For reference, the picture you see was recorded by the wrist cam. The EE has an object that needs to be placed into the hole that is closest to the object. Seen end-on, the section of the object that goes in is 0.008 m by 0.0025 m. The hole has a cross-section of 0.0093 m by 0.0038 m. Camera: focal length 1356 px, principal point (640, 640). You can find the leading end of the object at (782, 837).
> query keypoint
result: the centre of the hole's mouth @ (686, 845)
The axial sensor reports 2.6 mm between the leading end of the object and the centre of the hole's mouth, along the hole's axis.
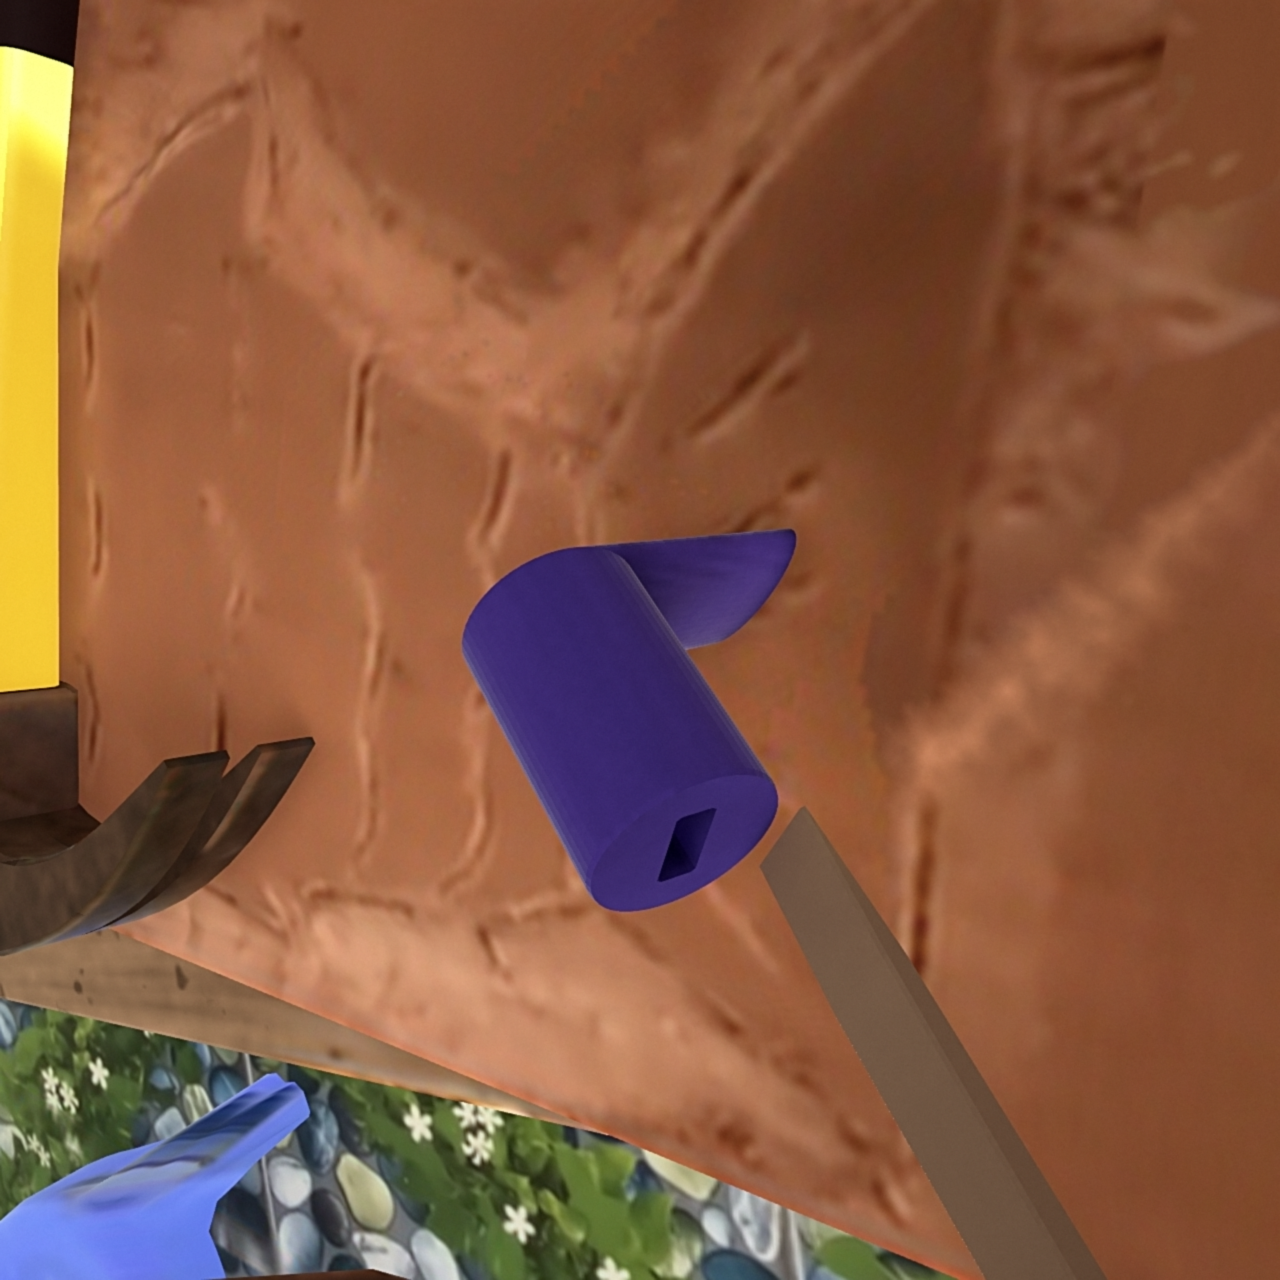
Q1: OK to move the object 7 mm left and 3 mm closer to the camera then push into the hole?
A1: No. Swing the object's rear end 2 degrees right and 4 degrees farther from the camera, pivoting on its leading end. Twist it 17 degrees counterclockwise, as seen from its rear end. Then make that move, and slide it straight in.

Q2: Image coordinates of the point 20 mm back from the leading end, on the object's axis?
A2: (903, 1041)

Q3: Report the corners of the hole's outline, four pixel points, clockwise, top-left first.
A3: (677, 818), (717, 806), (694, 870), (656, 883)

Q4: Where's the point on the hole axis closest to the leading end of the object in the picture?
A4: (701, 870)

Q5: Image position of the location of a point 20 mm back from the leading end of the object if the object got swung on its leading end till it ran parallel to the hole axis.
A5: (915, 1041)

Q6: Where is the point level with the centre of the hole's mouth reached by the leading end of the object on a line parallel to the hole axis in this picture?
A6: (766, 813)
